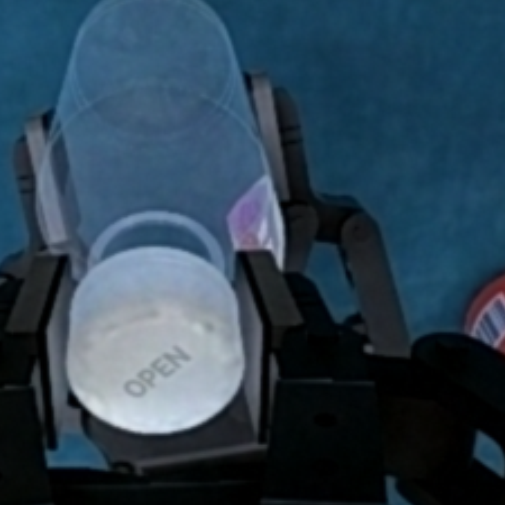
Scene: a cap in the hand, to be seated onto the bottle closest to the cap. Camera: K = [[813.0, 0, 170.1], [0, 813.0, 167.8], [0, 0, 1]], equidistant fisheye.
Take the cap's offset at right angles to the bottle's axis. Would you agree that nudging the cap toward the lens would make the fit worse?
Yes
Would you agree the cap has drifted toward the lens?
Yes
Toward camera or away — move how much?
2.4 mm away from the camera.
